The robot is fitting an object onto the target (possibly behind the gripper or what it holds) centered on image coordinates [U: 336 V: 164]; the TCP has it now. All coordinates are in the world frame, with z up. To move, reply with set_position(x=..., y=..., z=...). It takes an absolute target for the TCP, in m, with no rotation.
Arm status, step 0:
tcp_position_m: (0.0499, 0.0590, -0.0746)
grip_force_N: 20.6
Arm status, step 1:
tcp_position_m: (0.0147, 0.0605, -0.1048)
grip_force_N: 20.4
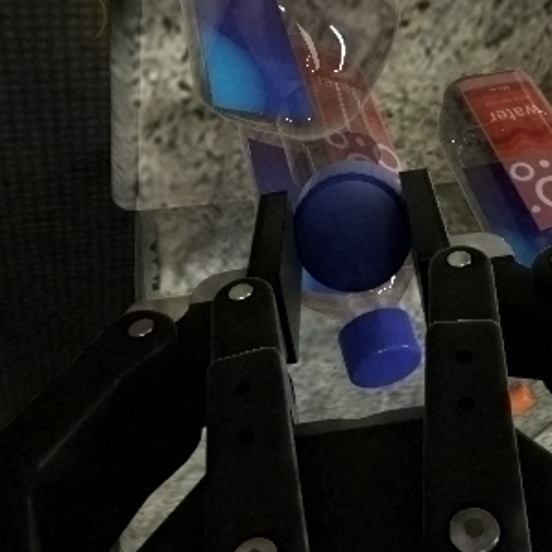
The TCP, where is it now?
(0.0147, 0.0605, -0.1048)

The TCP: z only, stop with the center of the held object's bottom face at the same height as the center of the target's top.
set_position(x=0.0147, y=0.0605, z=-0.1190)

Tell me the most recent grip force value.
20.4 N

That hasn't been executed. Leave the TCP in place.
set_position(x=0.0147, y=0.0605, z=-0.1048)

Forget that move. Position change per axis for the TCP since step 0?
(-0.0352, 0.0015, -0.0302)
